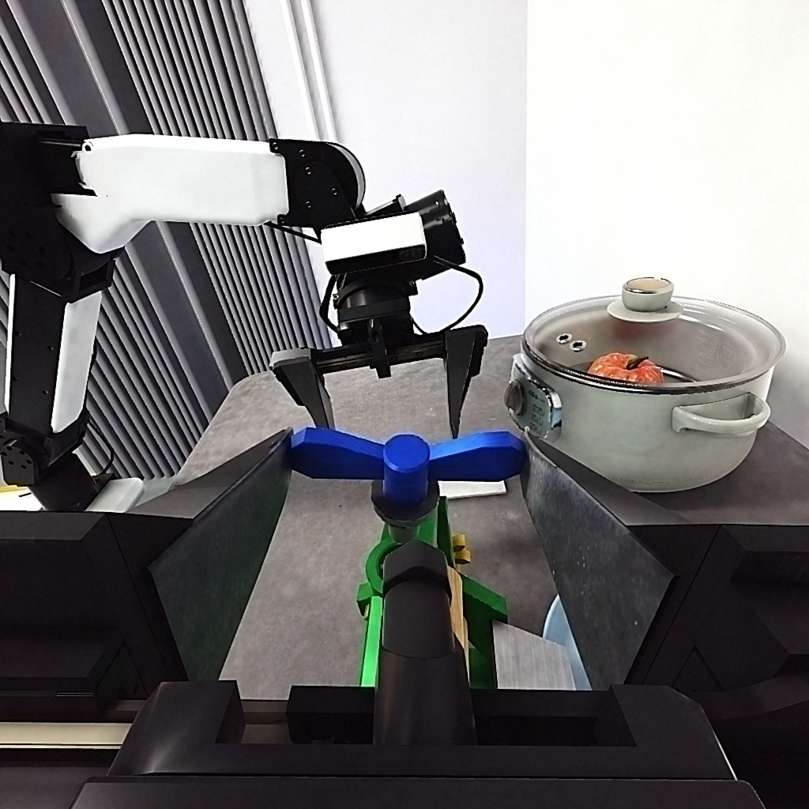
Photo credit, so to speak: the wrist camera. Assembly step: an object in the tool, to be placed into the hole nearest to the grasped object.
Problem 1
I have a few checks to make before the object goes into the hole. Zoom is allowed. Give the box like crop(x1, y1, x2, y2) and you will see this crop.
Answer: crop(320, 420, 510, 610)
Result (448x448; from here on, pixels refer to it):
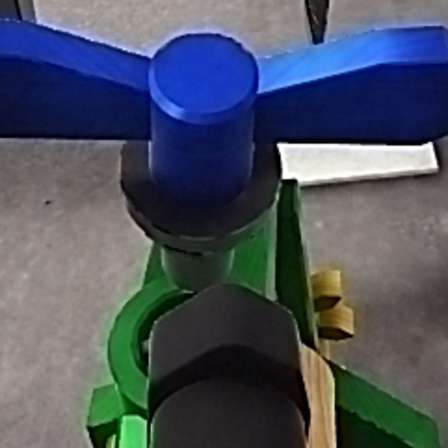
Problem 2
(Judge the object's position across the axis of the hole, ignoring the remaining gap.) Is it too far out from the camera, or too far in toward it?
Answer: Too far out from the camera, 2.0 mm.
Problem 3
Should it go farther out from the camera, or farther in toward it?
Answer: Farther in toward the camera, 2.0 mm.
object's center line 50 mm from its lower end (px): (203, 82)
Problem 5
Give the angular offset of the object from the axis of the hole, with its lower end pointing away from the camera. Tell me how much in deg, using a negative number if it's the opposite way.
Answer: 16
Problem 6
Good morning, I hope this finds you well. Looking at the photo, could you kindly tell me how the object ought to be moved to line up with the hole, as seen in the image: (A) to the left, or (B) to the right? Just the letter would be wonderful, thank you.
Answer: A
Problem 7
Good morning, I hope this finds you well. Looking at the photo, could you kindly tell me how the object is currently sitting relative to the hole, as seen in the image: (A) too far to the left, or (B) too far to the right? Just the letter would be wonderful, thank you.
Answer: B
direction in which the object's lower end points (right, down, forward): [-0.02, 0.69, 0.72]
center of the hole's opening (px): (190, 335)
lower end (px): (197, 262)
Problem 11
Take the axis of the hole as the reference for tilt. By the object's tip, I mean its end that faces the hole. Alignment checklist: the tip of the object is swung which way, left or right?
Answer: left
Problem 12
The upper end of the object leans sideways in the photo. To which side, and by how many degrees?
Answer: Right, 6°
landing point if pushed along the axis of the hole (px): (209, 320)
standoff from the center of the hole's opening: 15.2 mm
